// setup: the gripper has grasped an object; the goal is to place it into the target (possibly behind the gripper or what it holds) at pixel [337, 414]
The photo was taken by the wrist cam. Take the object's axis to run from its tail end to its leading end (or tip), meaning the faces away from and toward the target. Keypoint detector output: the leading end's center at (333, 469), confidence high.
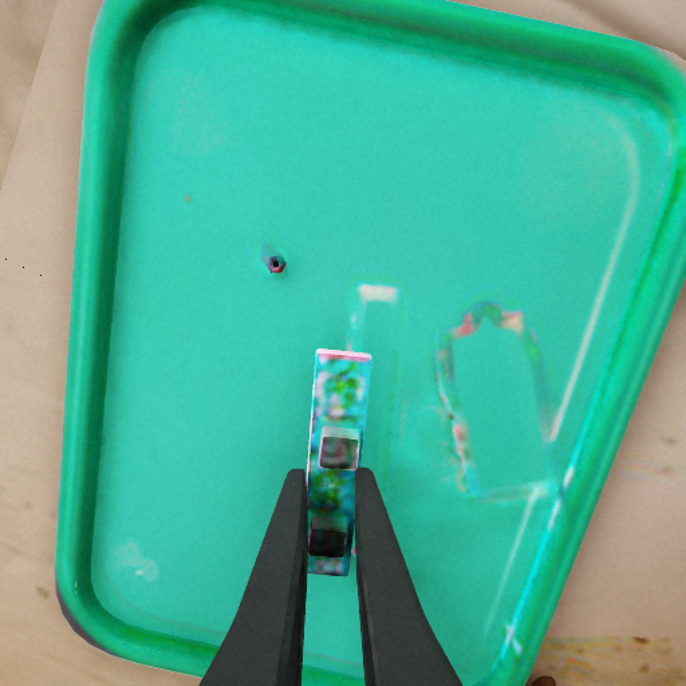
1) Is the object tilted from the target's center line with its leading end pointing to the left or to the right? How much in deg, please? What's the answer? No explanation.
left, 5.4°
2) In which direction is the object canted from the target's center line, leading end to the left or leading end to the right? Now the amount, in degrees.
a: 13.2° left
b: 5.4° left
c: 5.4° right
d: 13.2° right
b
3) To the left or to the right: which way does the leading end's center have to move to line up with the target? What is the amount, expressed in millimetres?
left, 1.4 mm
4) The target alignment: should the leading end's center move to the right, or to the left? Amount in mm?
left, 1.4 mm
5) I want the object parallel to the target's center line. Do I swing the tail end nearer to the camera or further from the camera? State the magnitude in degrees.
nearer, 4.2°
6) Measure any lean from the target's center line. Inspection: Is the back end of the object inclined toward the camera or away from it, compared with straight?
The back end is inclined 4.2° away from the camera.
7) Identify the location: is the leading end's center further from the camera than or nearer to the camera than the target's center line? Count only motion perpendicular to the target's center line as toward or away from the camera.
further
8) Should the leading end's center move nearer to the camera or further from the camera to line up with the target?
nearer
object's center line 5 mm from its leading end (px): (333, 483)
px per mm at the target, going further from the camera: 3.6
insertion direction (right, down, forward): [0.06, -0.23, 0.97]
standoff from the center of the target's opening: 17.1 mm
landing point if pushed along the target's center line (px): (338, 437)
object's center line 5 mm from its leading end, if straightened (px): (331, 481)
